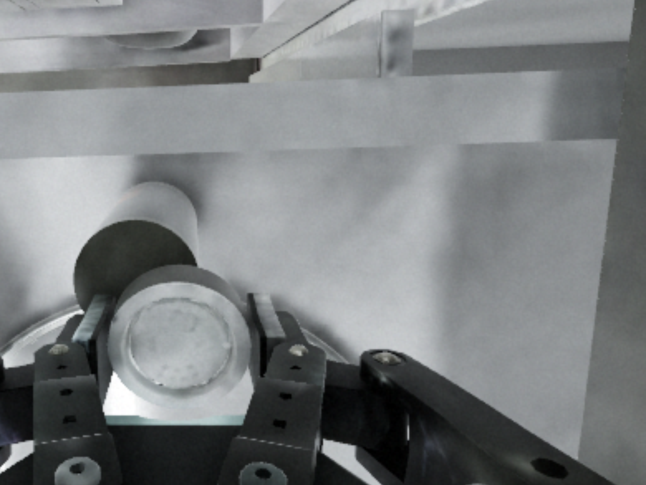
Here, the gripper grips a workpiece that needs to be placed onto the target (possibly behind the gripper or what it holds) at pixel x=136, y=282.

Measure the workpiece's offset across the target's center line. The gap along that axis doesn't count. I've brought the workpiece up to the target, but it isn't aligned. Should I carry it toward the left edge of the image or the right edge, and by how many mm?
The left edge, 15.2 mm

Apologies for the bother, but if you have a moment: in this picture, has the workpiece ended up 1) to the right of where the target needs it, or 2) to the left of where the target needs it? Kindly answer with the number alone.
1

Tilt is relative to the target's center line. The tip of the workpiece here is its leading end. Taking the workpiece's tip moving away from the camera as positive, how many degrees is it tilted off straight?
-7°

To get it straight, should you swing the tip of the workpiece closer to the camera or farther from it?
farther

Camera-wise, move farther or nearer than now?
Nearer

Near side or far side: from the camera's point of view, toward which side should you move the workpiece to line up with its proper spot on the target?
Near side
